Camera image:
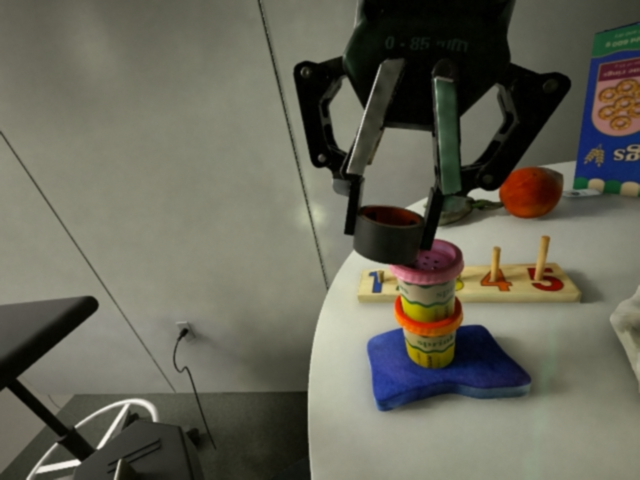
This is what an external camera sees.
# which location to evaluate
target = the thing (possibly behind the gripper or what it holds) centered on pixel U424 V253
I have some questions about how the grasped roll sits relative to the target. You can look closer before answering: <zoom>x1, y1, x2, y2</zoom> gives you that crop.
<zoom>280, 110, 520, 350</zoom>
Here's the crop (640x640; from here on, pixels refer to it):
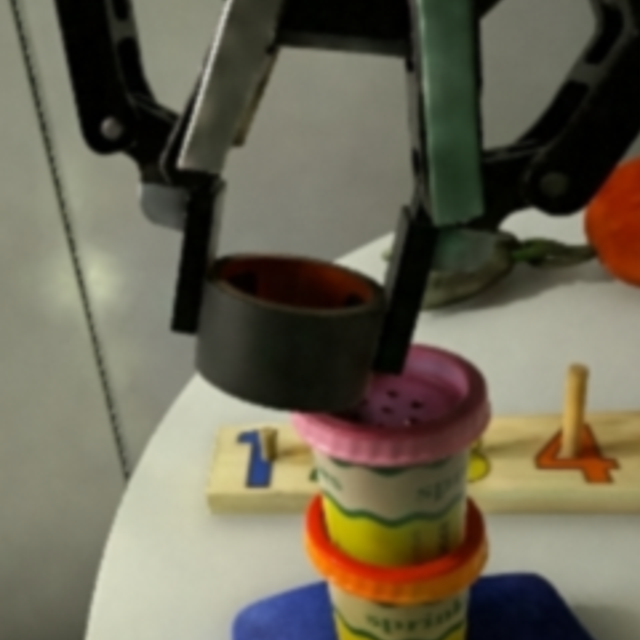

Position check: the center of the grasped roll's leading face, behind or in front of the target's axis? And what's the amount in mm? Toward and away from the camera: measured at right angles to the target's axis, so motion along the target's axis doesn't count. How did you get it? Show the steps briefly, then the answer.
Leading end at (278,370), target at (385,382)
Gap along the axis ≈ 10.4 mm
Pushed straight on, it lands at (282,403)
Its miss has a component of 14.4 px toward the viewer
Scale that way ≈ 1.96 px/mm
Offset = 14.4 / 1.96 = 7.3 mm
Final answer: 7.3 mm in front

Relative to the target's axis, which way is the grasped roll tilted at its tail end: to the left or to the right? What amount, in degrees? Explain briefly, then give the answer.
Leading end at (278,370)
20 mm back along its center line: (291,301)
If it were straight, that would be at (270,303)
The difference has a component of 20.7 px to the right
At about 4.02 px/mm, that's 20.7 / 4.02 = 5.1 mm
Its tail end leans asin(5.1 / 20) = 15° that way, so its leading end points to the left
Final answer: 15° right

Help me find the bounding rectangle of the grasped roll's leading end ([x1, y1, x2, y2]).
[193, 334, 368, 414]

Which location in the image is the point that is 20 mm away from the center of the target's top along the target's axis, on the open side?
(382,316)

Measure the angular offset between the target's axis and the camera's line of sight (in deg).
59

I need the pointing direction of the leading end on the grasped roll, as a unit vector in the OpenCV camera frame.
[-0.07, 0.90, 0.42]
